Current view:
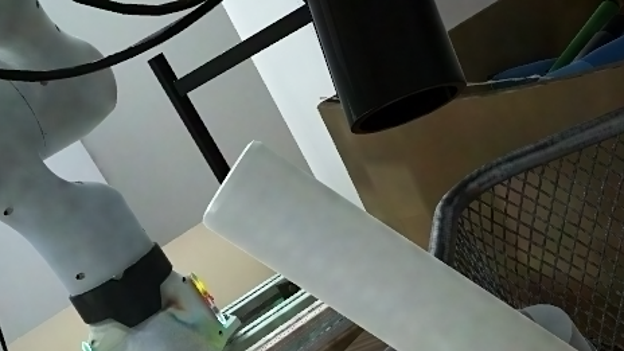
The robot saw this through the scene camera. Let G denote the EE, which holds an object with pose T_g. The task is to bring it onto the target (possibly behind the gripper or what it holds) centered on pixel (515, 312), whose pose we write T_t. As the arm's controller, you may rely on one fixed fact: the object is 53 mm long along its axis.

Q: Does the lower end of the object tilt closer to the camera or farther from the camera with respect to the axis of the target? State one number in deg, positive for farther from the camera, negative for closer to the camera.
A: -24

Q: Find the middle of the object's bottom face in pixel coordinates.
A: (408, 109)

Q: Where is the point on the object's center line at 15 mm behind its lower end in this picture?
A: (375, 17)

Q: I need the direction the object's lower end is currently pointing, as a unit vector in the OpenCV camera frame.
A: [0.33, 0.94, -0.04]

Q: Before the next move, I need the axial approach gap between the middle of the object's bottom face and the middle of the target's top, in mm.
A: 39.4 mm

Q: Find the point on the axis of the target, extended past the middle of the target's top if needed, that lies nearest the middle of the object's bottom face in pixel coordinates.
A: (423, 101)

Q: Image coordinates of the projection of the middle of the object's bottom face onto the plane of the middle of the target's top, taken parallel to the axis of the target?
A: (501, 319)
